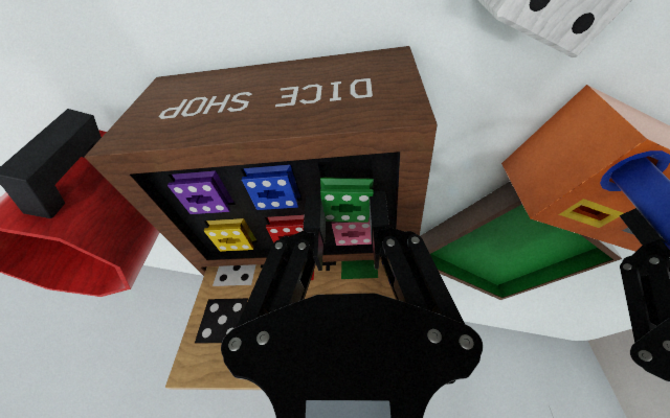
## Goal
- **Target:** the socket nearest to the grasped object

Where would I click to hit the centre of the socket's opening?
(347, 179)
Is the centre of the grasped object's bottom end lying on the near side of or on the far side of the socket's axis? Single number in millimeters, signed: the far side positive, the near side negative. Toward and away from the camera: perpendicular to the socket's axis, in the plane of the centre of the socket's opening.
-0.1
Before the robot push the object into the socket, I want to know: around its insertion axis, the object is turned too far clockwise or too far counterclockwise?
Too far clockwise
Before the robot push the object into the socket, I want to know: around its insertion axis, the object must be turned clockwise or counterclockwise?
Counterclockwise
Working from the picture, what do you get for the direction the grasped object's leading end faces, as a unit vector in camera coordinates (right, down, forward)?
[0.02, -0.80, 0.60]
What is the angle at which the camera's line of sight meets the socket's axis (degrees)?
44°
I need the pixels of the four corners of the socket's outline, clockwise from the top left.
(317, 162), (371, 157), (373, 195), (325, 198)
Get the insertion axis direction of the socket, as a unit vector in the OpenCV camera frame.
[0.03, -0.76, 0.65]
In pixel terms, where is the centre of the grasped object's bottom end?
(346, 191)
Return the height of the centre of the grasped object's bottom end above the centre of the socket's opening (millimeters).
9.1 mm
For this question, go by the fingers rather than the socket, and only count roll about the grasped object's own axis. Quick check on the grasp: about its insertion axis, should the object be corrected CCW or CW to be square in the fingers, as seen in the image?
CCW
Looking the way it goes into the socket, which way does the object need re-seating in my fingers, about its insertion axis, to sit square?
Counterclockwise
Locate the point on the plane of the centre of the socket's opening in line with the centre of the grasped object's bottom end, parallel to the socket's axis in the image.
(346, 179)
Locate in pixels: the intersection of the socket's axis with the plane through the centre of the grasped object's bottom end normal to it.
(347, 191)
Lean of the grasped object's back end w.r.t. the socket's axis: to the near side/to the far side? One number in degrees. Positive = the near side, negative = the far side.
-4
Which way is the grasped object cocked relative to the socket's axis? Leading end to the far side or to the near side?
Near side
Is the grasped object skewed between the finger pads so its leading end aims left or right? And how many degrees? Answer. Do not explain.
0°
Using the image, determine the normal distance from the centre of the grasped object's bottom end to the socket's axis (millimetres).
0.5 mm
